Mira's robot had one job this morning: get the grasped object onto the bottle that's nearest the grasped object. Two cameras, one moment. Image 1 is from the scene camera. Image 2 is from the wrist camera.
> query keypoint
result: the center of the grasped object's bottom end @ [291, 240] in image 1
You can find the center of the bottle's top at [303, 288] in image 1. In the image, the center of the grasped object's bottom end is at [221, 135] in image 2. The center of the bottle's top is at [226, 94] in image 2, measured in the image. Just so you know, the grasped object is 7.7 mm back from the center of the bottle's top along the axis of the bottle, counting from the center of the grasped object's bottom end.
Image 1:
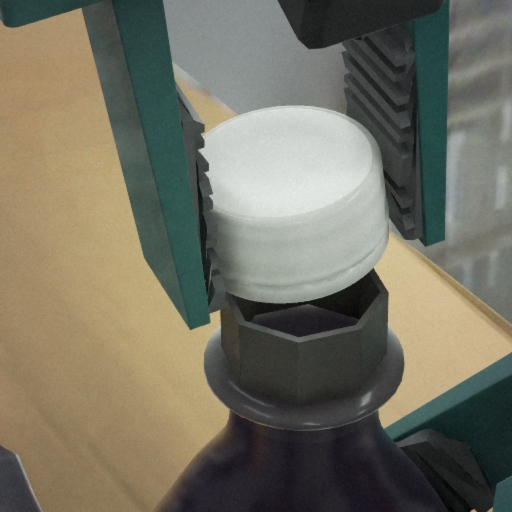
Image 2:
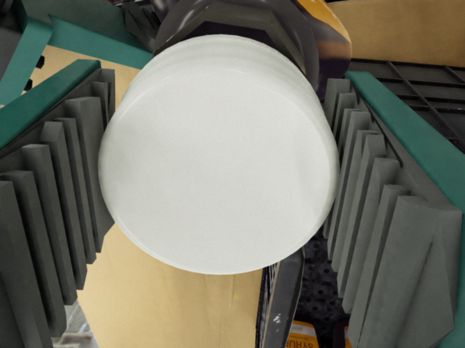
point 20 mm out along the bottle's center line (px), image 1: [304, 201]
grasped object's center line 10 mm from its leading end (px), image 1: [285, 198]
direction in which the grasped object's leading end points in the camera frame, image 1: [0.11, 0.77, 0.63]
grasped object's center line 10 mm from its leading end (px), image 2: [220, 159]
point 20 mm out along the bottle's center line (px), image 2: [210, 135]
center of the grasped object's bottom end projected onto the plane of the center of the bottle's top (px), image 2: [226, 119]
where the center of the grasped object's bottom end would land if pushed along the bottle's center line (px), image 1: [290, 273]

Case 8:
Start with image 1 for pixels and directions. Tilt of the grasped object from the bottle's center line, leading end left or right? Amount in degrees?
6° right

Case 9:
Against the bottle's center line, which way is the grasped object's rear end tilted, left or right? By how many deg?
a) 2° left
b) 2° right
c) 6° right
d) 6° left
d

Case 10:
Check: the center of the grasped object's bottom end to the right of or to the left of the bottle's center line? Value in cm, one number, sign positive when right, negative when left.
-0.2

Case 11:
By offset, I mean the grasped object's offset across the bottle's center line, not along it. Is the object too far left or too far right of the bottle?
left

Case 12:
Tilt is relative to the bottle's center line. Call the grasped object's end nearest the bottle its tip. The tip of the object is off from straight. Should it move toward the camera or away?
toward

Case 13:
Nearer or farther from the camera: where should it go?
nearer

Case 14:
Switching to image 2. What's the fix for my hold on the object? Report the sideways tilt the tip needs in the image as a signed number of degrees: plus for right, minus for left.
6°

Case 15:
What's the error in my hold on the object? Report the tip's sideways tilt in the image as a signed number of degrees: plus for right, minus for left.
-6°
